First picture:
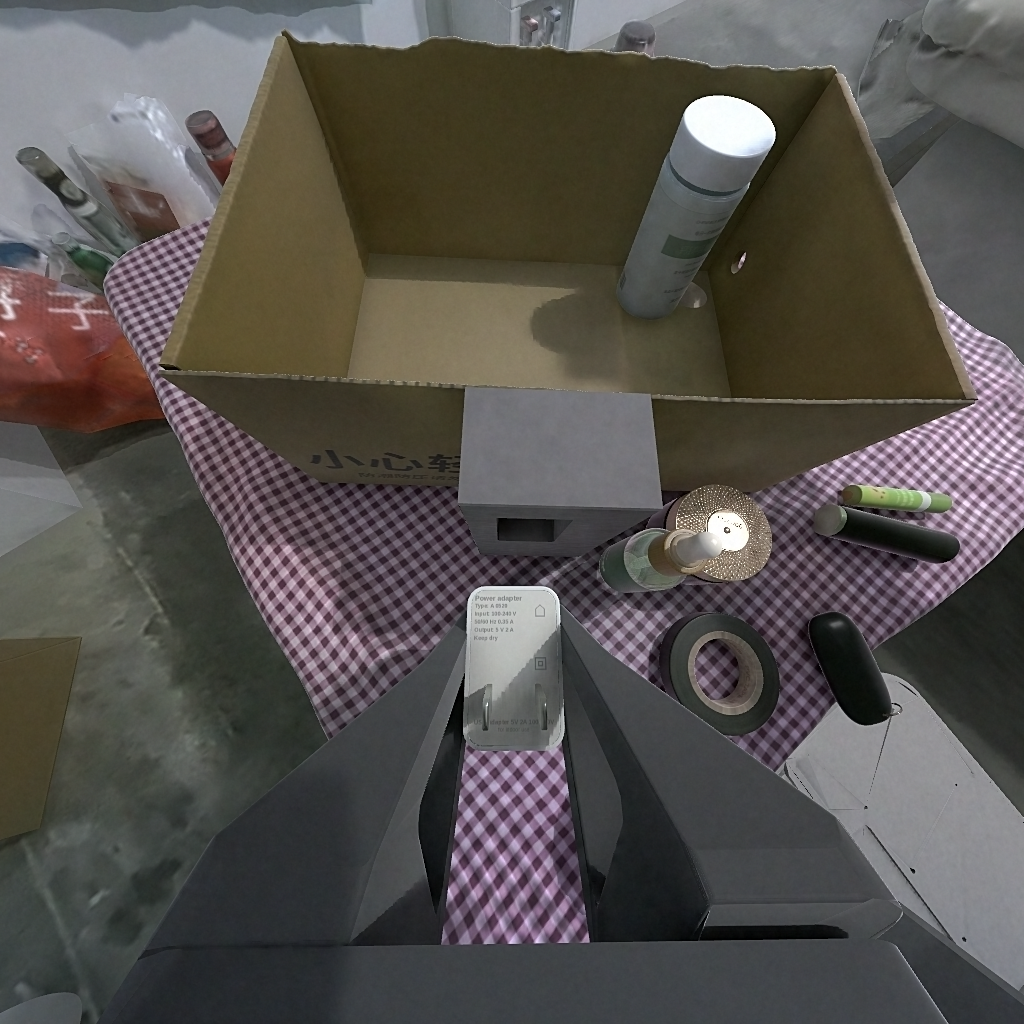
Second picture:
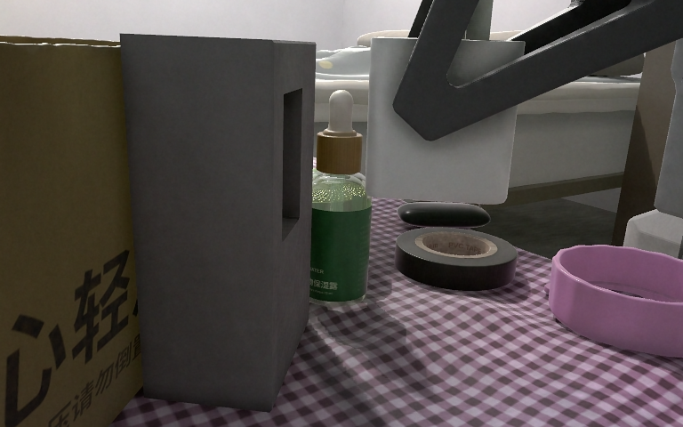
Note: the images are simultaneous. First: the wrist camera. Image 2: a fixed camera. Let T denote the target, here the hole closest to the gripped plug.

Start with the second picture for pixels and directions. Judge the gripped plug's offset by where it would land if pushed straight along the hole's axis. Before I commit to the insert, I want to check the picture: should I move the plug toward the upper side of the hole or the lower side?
Move it toward the lower side in the picture.
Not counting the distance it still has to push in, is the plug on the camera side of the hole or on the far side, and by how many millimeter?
On the camera side, 10.0 mm.
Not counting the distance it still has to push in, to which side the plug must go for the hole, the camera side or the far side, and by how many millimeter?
To the far side, 10.0 mm.
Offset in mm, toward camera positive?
10.0 mm
